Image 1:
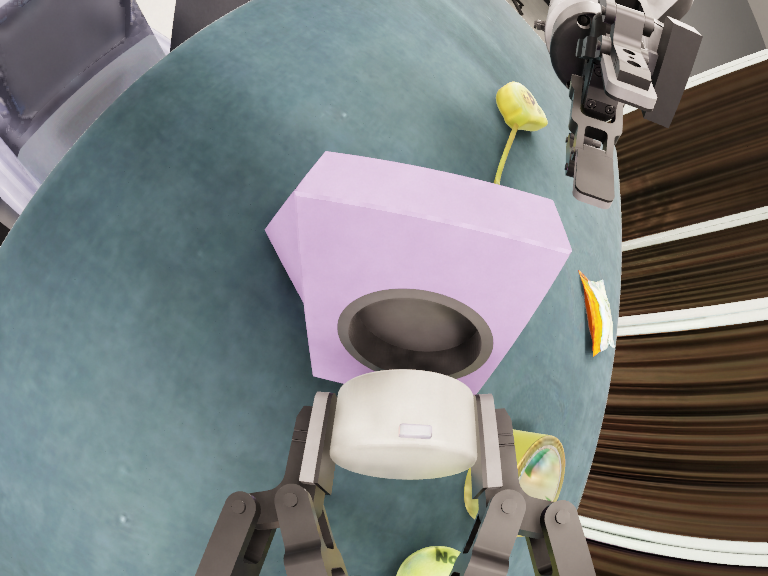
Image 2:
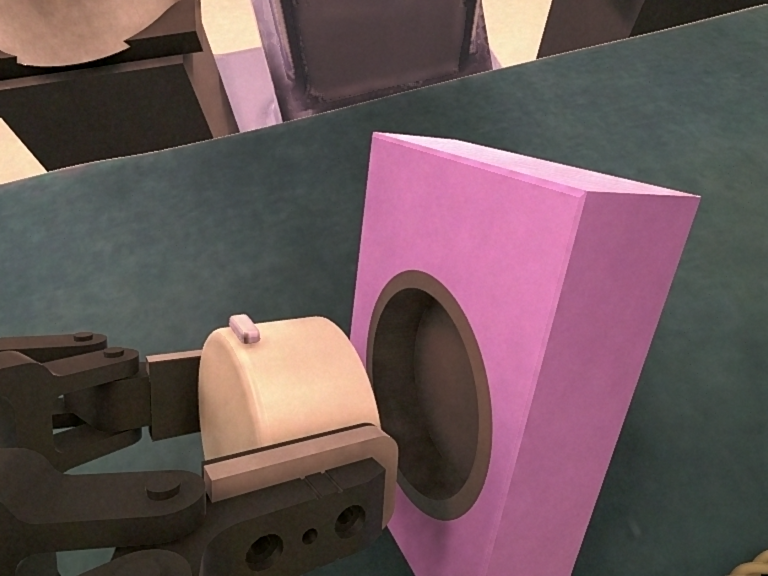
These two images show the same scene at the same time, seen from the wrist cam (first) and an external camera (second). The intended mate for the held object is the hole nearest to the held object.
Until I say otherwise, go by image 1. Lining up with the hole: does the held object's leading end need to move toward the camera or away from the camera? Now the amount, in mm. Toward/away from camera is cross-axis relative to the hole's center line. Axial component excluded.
4.0 mm toward

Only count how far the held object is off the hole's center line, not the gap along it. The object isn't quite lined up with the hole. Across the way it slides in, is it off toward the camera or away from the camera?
away

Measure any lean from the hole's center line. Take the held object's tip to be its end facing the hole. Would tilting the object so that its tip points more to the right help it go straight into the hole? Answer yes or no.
yes

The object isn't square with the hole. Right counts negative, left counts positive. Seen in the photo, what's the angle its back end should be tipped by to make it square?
7°
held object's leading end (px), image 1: (405, 402)
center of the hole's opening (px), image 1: (413, 344)
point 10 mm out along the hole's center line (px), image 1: (410, 363)
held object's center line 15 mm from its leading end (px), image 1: (404, 436)
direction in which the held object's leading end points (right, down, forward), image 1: [0.06, -0.72, 0.69]
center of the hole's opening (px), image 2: (415, 390)
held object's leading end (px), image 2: (328, 419)
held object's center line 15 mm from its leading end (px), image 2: (273, 432)
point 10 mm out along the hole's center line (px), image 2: (384, 395)
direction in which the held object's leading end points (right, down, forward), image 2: [0.84, -0.08, 0.54]
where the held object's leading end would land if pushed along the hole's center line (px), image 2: (415, 404)
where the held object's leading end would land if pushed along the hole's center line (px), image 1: (414, 349)

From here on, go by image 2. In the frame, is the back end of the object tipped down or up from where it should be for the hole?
down

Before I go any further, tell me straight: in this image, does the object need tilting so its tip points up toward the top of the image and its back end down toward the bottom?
No
